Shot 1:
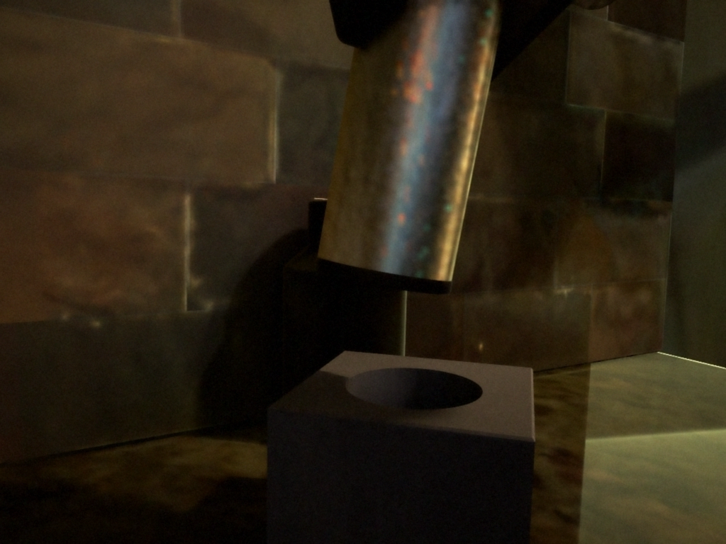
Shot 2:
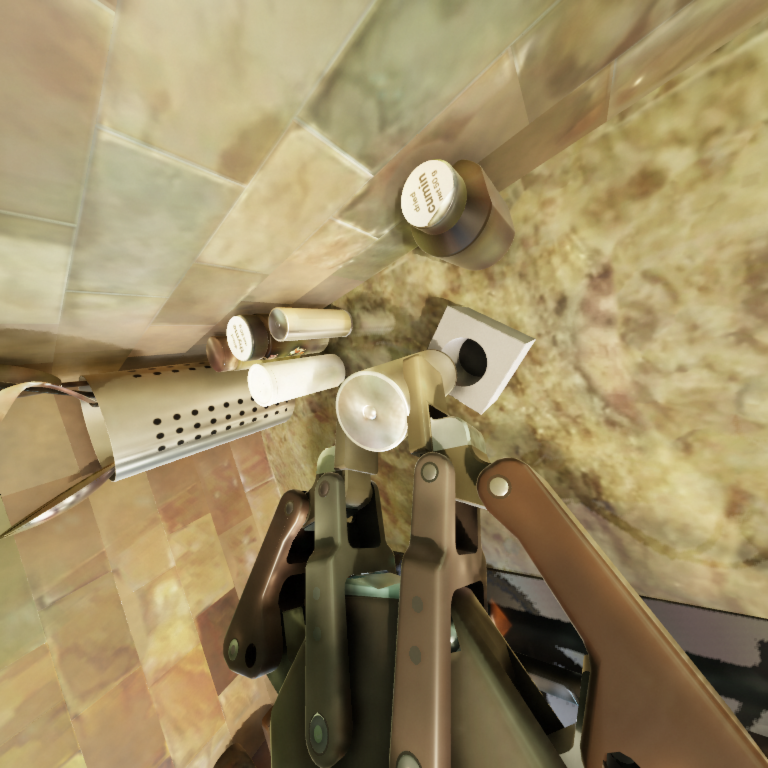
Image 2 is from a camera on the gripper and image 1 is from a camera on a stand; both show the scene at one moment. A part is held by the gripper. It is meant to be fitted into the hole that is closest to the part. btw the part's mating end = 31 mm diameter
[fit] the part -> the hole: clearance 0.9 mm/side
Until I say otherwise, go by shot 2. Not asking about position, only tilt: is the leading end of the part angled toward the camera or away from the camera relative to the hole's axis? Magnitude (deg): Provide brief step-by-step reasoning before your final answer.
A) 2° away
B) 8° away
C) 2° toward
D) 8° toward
Leading end at (431, 374)
50 mm back along its center line: (400, 393)
If it were straight, that would be at (385, 391)
The difference has a component of 12.6 px toward the camera
At about 1.76 px/mm, that's 12.6 / 1.76 = 7.2 mm
Its rear end leans asin(7.2 / 50) = 8° that way, so its leading end points away from the camera
=> B
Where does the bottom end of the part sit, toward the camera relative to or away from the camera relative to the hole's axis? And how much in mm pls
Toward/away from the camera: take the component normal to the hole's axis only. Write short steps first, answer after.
Shot 2: leading end at (431, 374), hole at (461, 362)
Shot 1: leading end at (382, 280), hole at (413, 386)
Let g be the gap along the axis, d the offset away from shot 2's camera, and s the offset downward in shot 2
s ≈ 0.5 mm
In shot 2 it looks 19.0 mm out along the axis: 0.35 g + 0.94 d = 19.0
In shot 1 it looks 23.0 mm out along the axis: 0.96 g - 0.19 d - 0.23 s = 23.0
Solving: g = 26.2 mm, d = 10.5 mm
=> away, 10.5 mm
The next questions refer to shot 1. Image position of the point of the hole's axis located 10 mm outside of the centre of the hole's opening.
(414, 345)
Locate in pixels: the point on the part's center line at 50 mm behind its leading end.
(422, 57)
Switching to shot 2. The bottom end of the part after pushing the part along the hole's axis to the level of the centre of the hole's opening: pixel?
(448, 368)
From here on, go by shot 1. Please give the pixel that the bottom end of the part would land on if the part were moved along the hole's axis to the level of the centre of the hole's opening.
(379, 393)
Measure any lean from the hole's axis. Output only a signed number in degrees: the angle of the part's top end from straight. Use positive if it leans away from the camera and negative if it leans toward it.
2
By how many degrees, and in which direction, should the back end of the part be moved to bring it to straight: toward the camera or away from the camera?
2°, toward the camera
